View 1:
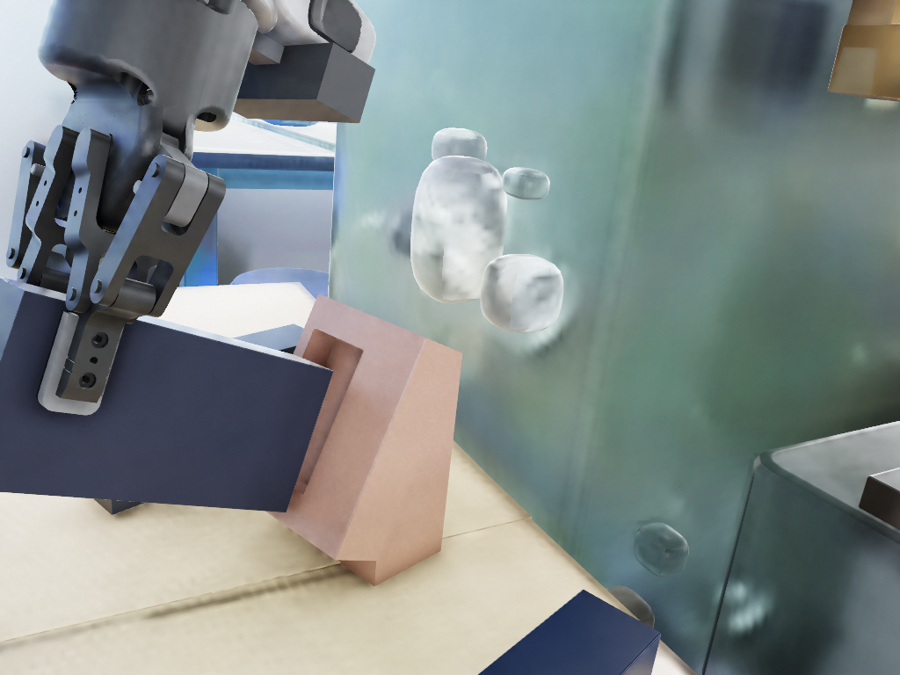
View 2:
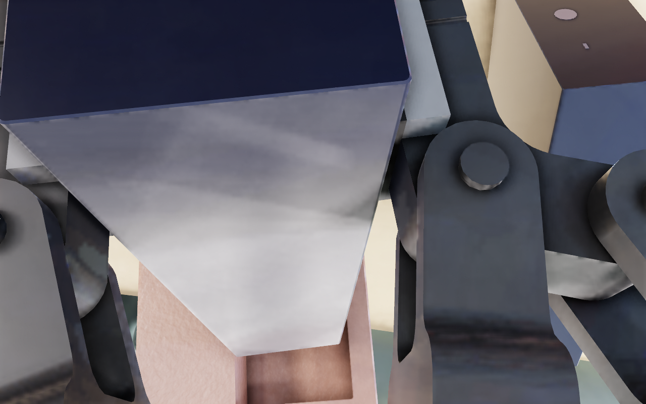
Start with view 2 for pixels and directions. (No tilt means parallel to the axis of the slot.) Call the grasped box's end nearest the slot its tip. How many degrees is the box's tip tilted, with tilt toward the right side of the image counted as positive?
-5°

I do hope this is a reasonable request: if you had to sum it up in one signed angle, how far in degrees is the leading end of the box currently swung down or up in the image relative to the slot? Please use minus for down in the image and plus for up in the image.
-3°

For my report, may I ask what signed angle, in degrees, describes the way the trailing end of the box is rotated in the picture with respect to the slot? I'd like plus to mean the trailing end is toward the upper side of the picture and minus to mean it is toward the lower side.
+3°

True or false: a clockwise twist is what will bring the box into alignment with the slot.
True

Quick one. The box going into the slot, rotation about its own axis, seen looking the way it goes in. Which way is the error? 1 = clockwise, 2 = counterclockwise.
2

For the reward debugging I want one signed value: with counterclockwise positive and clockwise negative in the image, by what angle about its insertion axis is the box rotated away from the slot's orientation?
3°

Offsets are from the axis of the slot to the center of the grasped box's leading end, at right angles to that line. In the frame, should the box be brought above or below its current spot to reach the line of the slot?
Below

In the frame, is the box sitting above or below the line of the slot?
Above

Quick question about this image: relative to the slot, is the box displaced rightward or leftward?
It's displaced leftward.
